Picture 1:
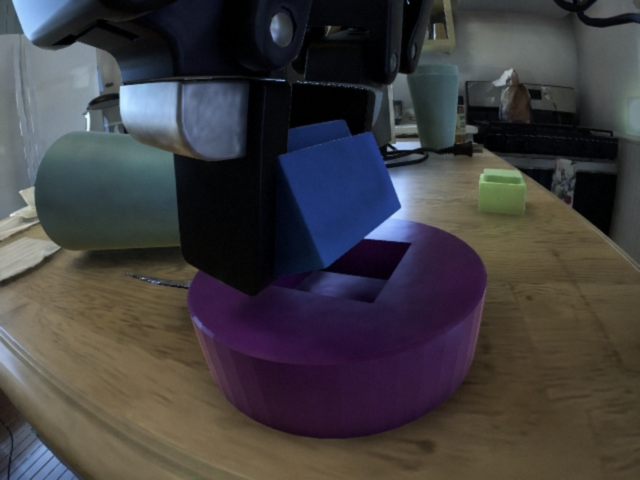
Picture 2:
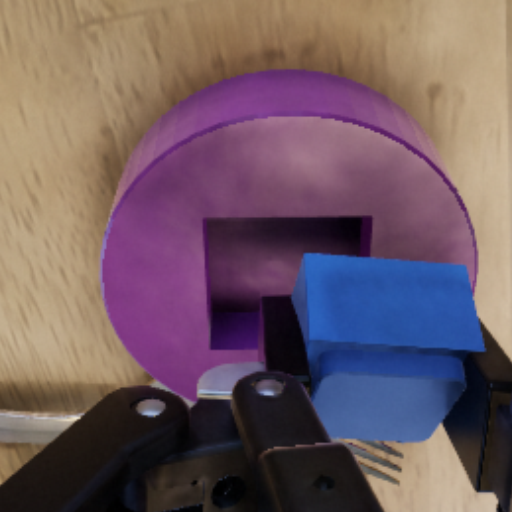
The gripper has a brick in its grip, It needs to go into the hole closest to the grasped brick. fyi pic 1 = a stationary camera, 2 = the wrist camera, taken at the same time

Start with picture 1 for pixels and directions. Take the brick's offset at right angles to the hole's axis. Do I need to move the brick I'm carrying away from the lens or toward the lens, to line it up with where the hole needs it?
I need to move it away from the lens.
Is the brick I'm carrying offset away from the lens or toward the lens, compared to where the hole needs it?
It's offset toward the lens.
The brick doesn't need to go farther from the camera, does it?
Yes, it does.
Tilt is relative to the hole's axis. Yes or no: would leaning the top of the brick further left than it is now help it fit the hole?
no
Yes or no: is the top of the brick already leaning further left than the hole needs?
yes
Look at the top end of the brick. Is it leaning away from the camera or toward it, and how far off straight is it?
Away from the camera, 10 degrees
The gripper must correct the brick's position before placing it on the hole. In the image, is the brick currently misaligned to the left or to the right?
To the left
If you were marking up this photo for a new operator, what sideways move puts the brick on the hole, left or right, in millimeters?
Right, 4.9 mm
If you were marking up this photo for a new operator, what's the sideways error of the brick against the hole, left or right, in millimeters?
Left, 4.9 mm
